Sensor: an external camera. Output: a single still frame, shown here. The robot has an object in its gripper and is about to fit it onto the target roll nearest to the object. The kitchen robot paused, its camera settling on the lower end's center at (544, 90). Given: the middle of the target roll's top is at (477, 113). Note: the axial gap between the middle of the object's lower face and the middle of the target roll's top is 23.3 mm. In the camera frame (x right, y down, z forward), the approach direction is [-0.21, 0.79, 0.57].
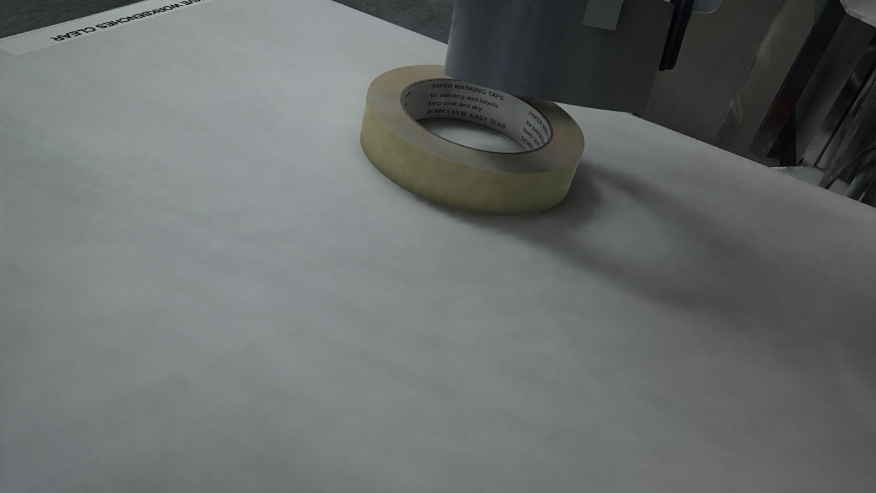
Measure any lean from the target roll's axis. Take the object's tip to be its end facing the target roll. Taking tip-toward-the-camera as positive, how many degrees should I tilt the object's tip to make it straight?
-17 degrees
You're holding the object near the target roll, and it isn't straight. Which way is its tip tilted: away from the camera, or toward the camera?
toward
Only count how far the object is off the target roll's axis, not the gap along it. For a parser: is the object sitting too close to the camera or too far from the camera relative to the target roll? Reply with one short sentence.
It is too close to the camera.
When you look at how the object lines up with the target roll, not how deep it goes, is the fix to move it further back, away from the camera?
Yes
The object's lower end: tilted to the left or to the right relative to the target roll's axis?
right
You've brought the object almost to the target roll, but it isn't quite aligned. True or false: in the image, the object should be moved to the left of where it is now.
True
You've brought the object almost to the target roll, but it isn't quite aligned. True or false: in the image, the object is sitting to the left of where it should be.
False
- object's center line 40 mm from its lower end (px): (562, 6)
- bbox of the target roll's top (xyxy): [367, 64, 583, 173]
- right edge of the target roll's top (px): (585, 144)
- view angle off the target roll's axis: 66 degrees
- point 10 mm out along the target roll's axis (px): (482, 95)
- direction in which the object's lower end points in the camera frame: [-0.17, 0.94, 0.31]
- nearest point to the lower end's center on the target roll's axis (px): (488, 71)
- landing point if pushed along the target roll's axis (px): (530, 132)
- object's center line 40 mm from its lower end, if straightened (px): (570, 11)
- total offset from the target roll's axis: 29.4 mm
